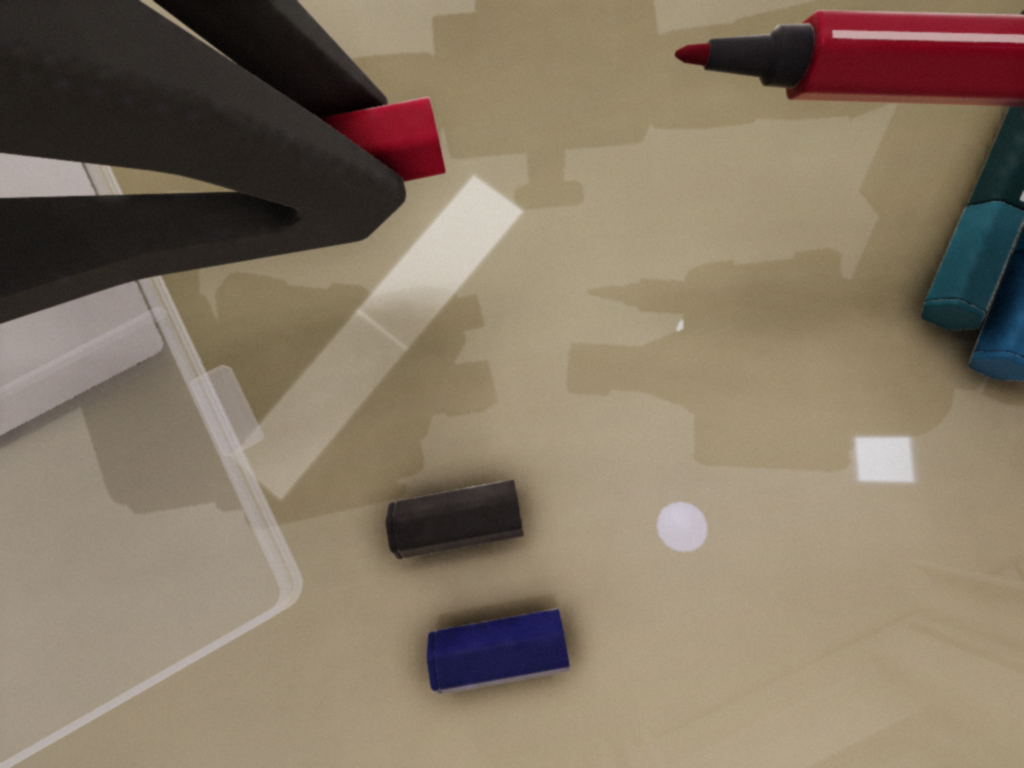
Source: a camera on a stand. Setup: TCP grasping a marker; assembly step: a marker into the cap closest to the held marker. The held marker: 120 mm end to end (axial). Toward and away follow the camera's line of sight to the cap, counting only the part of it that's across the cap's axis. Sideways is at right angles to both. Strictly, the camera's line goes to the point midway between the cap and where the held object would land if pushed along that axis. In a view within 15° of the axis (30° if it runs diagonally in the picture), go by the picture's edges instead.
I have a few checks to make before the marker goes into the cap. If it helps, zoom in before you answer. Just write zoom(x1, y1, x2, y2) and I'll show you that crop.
zoom(320, 0, 950, 630)
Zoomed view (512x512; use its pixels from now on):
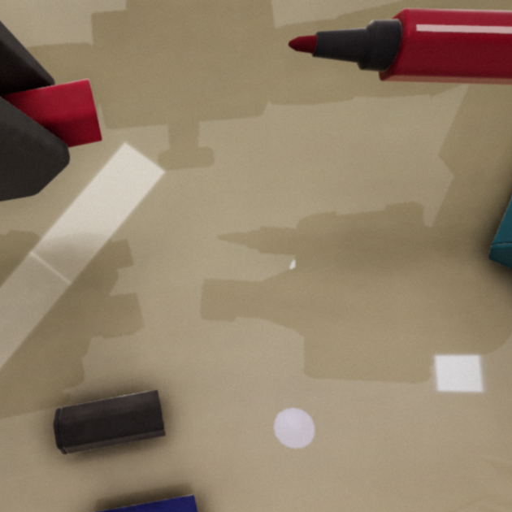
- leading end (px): (288, 43)
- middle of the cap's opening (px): (95, 109)
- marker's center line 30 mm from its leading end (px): (465, 48)
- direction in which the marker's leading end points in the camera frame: [-1.00, -0.05, 0.04]
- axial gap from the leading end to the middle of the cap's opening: 35 mm
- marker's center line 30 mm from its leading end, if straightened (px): (449, 11)
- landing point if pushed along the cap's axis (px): (89, 82)
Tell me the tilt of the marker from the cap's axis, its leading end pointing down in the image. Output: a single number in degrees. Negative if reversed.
-11.4
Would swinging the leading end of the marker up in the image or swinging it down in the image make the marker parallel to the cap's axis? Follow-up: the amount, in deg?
down, 11.4°
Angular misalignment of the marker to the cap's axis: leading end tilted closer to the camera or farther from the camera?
farther
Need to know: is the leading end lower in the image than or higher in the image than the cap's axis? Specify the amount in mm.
higher, 4 mm
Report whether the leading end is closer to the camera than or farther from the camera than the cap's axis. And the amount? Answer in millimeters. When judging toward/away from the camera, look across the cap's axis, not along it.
Can't tell exactly from this view: somewhere between 15 mm closer and 10 mm farther. A closer look or another angle would help.
